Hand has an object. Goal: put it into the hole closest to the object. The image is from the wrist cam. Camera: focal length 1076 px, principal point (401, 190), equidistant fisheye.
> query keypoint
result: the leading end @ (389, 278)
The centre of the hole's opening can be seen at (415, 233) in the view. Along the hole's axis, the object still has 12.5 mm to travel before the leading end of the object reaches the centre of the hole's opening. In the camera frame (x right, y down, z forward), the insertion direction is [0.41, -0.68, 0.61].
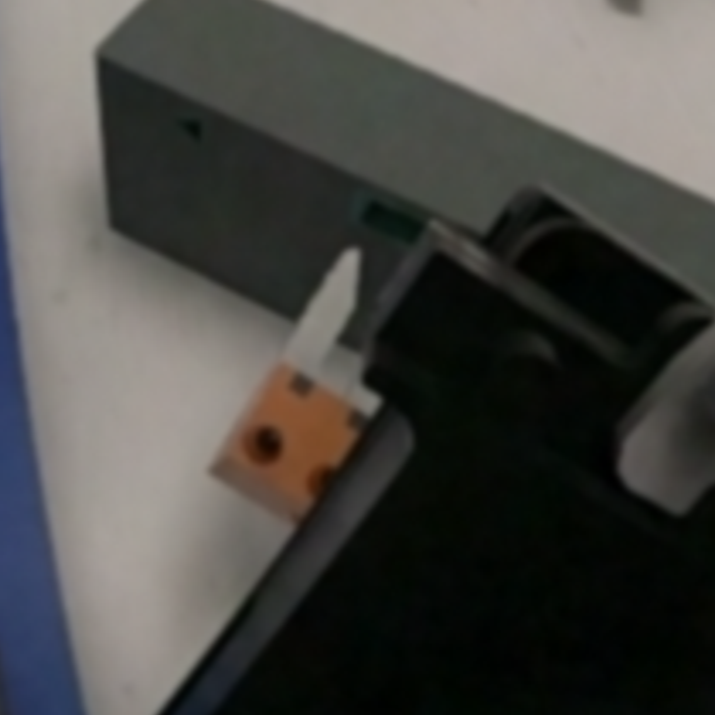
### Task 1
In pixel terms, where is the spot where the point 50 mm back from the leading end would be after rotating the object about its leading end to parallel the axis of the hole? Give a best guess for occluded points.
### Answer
(271, 482)
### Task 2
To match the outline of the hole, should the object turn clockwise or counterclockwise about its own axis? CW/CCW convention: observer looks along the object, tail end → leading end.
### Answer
Counterclockwise
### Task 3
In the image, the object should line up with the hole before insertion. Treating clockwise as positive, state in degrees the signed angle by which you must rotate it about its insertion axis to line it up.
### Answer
-16.2°
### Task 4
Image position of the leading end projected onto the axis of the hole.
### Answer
(390, 277)
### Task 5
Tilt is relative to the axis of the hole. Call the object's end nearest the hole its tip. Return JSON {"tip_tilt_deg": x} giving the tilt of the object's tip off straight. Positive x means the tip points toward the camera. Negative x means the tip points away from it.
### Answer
{"tip_tilt_deg": 4.9}
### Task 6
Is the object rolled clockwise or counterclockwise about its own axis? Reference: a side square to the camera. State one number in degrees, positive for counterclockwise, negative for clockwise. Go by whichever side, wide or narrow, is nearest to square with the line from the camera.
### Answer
-8.5
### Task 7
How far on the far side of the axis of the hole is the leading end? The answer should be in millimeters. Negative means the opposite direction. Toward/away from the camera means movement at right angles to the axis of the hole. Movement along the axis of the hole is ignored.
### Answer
+0.5
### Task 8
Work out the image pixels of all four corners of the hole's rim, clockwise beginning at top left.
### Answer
(364, 194), (475, 246), (465, 272), (358, 221)
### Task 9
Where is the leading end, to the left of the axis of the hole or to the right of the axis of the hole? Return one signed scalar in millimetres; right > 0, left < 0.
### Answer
-0.1
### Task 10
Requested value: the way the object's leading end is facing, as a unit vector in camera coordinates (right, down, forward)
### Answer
[0.43, -0.72, 0.54]
